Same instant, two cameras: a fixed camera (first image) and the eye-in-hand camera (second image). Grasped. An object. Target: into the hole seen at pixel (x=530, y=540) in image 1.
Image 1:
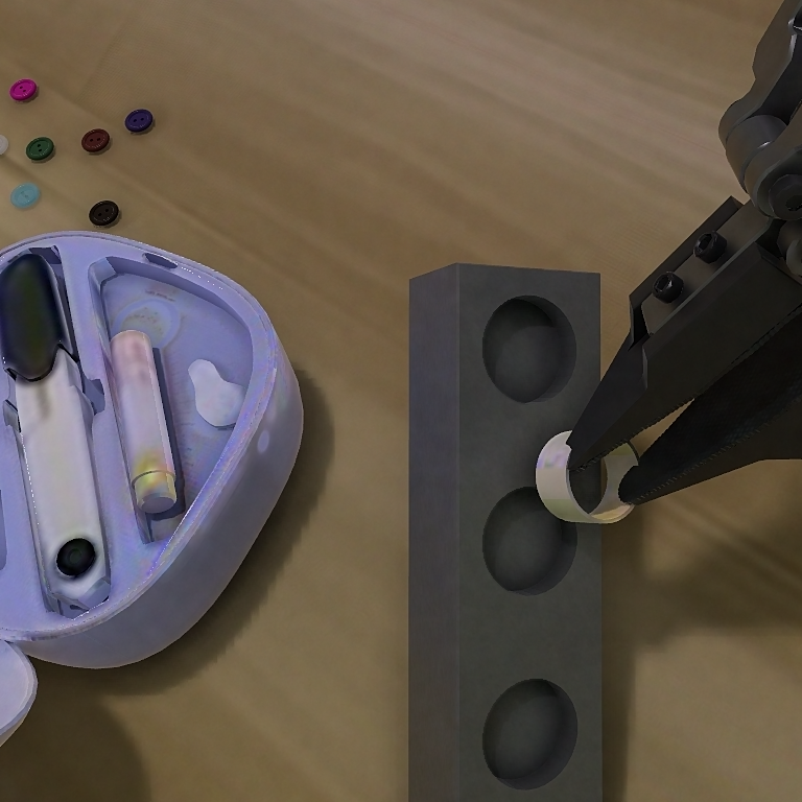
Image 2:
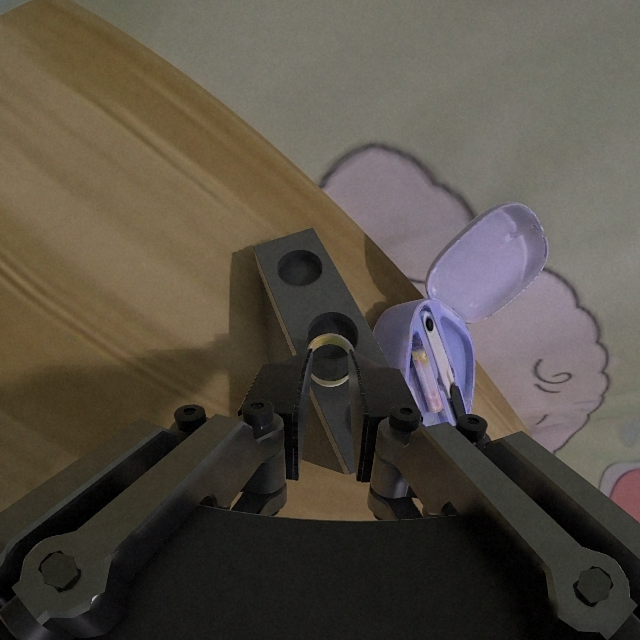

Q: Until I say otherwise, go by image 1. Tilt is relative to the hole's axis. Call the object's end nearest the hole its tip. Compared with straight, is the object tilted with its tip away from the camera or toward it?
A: It's tilted with its tip toward the camera.
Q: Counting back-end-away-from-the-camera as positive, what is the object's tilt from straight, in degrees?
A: 2 degrees
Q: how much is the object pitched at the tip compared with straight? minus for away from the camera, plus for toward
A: +2°
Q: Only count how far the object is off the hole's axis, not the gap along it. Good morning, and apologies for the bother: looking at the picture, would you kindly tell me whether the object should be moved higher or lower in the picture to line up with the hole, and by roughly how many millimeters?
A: Lower, by 15.3 mm
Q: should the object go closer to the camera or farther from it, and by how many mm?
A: closer to the camera, 5.2 mm
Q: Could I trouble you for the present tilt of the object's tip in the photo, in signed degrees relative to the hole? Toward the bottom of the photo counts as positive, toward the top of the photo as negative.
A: +4°
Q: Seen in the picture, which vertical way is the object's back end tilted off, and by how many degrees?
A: Up, 4°
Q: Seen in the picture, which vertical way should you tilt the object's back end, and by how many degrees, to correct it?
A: Down, 4°
